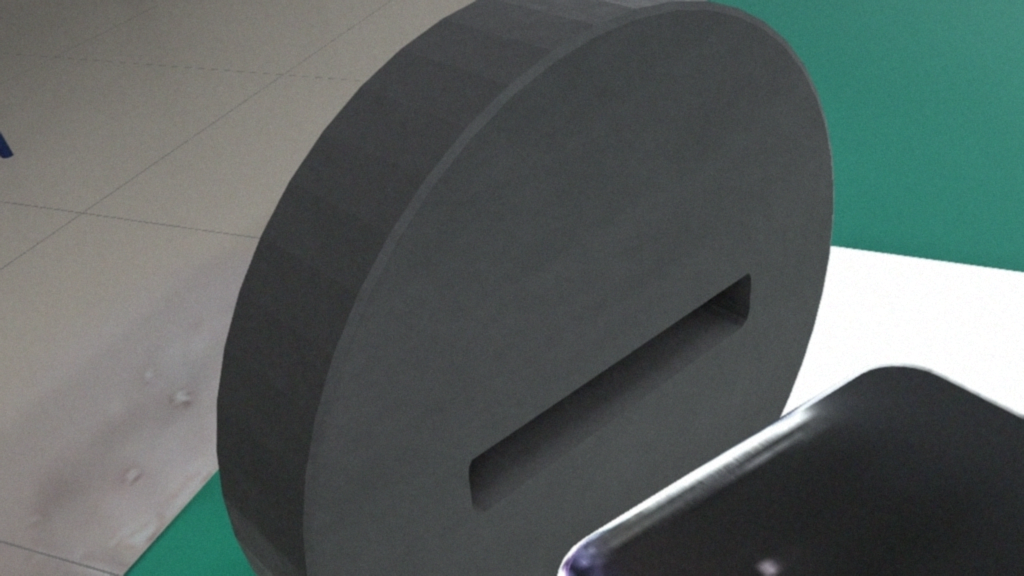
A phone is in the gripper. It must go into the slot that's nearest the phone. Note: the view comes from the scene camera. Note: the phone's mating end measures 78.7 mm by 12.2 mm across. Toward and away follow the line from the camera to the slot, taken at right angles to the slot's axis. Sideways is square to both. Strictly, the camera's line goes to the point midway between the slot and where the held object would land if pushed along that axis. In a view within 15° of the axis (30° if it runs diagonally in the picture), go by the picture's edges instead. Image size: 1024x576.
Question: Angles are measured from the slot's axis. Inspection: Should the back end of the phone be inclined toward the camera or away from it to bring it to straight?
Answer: The back end should be inclined 6° away from the camera.
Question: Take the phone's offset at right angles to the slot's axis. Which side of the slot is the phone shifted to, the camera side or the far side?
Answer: The camera side, 18.4 mm.
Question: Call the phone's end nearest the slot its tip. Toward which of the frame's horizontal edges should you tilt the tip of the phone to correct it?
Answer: Toward the bottom edge
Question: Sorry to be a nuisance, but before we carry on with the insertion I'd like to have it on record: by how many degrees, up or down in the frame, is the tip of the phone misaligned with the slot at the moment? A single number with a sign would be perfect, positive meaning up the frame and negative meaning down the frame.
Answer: +5°
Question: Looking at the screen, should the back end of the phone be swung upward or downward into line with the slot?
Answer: upward
